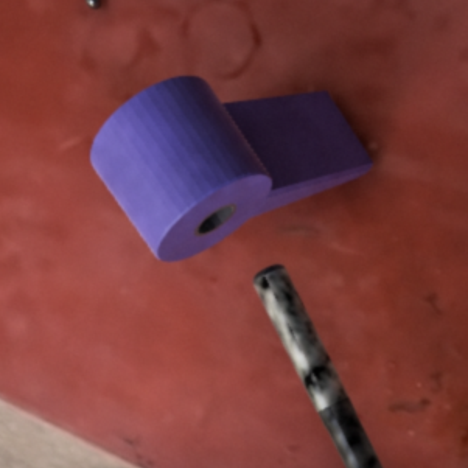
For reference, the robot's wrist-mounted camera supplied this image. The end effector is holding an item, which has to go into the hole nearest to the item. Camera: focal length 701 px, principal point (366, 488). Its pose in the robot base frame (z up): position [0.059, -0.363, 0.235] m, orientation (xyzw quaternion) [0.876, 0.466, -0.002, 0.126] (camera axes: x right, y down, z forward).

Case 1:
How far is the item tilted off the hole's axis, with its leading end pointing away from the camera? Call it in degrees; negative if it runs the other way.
+2

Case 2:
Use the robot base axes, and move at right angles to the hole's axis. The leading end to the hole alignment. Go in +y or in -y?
-y

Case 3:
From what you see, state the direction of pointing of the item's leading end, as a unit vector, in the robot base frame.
[-0.99, 0.13, -0.05]

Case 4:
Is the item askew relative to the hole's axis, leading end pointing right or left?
Right

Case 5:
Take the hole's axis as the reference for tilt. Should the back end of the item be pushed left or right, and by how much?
Right, 8°

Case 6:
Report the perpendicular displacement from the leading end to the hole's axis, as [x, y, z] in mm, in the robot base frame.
[0.0, -2.8, 4.0]

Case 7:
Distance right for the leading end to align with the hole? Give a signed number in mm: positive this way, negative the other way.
-3

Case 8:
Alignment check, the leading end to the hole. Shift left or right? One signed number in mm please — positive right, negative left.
-3

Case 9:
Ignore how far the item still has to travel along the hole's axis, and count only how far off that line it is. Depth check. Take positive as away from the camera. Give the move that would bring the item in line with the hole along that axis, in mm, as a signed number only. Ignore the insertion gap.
-3

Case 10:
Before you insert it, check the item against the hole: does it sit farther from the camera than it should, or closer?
Farther

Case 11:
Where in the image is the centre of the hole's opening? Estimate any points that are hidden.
(215, 220)

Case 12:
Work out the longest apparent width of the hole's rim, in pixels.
42

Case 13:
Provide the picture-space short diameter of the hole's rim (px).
13

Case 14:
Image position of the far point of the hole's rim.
(219, 225)

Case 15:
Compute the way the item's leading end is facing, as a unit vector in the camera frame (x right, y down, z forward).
[-0.44, -0.89, -0.09]

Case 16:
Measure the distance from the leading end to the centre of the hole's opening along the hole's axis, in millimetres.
16

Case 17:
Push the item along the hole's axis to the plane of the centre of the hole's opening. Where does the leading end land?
(229, 215)
